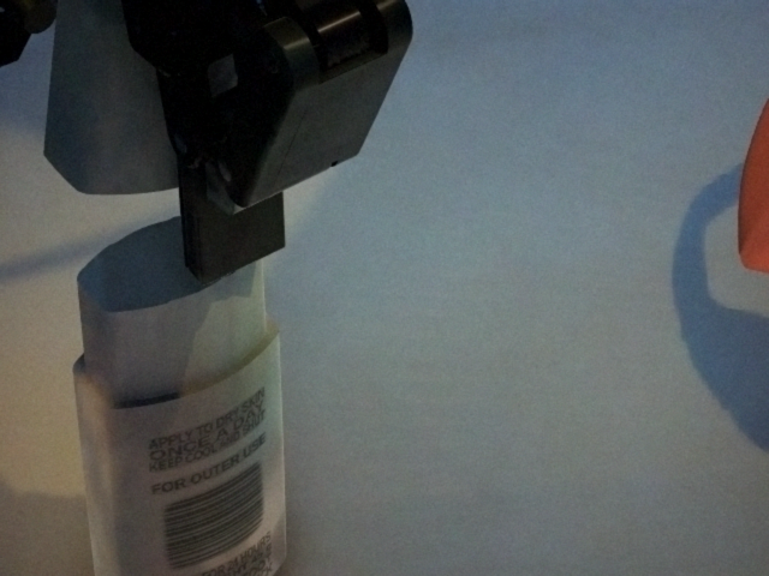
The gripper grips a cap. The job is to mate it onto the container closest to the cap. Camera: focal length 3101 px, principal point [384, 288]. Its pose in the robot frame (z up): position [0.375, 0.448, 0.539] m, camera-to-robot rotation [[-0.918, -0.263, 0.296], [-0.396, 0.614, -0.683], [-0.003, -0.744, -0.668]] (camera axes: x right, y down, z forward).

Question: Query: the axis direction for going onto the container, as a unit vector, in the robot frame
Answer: [0.00, 0.00, -1.00]

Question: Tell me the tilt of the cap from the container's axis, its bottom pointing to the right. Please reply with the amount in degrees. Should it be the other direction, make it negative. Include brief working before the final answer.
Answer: Bottom at [152, 147]
10 mm back along its center line: [157, 108]
If it were straight, that would be at [150, 109]
The difference has a component of 7.0 px to the right
At about 4.83 px/mm, that's 7.0 / 4.83 = 1.4 mm
Its top leans asin(1.4 / 10) = 8° that way, so its bottom points to the left
=> -8

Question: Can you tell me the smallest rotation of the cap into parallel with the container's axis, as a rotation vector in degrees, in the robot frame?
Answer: [-7, 6, 0]

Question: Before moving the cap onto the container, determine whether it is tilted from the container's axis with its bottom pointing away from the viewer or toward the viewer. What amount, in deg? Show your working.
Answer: If it were straight, the cap would be seen about 51° from end-on
It's seen about 54° from end-on
Its top leans 54 - 51 = 3° away from the viewer, so its bottom points toward the viewer
=> Toward, 3°

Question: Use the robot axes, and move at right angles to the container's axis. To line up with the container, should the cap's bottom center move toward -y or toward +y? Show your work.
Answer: Move to the right ≈ 2.2 mm, along [-0.88, -0.48, 0.00]
Move away from the viewer ≈ -4.6 mm, along [0.48, -0.88, 0.00]
y: 2.2 × -0.48 + -4.6 × -0.88 = 3.0 mm
=> +y

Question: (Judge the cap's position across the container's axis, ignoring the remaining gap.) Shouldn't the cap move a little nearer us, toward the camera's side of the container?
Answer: Yes

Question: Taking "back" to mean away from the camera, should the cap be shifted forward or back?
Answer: forward
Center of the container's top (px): [170, 259]
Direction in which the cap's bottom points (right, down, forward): [-0.14, 0.78, 0.61]
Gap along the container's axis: 27.7 mm
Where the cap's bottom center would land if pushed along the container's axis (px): [159, 246]
